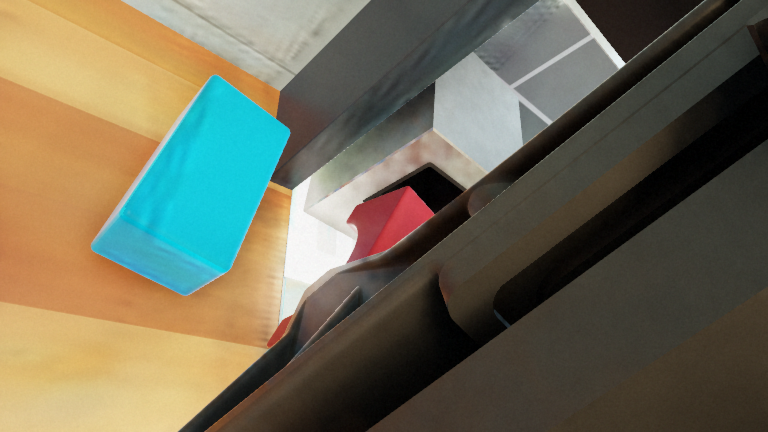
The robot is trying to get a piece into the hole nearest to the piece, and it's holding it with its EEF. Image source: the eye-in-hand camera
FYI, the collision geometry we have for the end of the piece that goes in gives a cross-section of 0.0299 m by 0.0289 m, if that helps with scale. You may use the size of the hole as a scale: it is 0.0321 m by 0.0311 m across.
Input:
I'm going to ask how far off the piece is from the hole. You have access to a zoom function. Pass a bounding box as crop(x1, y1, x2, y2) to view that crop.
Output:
crop(310, 110, 570, 370)
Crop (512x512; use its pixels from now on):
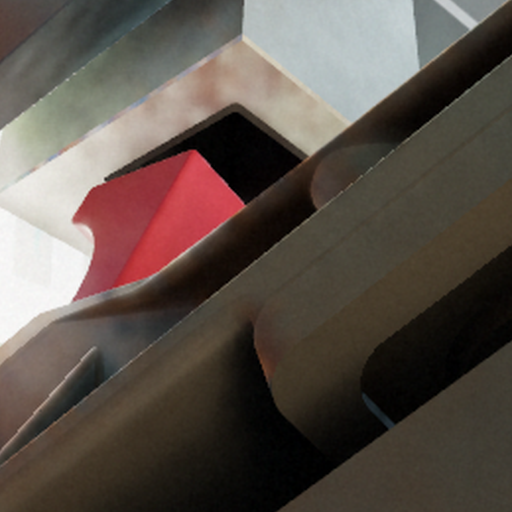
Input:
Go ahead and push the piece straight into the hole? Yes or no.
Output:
No. Tilt the piece's tail end 18.9° to the right and 4.3° away from the viewer, pivoting on its leading end. Shift the piece 6.7 mm to the right and 2.0 mm away from the viewer. Then guide it straight in.
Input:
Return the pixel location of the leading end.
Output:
(192, 223)
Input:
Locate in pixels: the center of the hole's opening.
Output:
(231, 188)
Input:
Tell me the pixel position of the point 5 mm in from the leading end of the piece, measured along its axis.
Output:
(182, 243)
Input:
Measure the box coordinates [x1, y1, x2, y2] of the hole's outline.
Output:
[114, 110, 350, 251]
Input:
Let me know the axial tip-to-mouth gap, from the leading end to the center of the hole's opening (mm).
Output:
10.0 mm
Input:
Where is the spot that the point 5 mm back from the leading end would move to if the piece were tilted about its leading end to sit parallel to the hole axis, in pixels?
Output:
(191, 246)
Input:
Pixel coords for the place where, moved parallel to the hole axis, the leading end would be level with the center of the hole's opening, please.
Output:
(196, 179)
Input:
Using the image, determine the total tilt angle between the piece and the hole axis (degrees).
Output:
19.3°
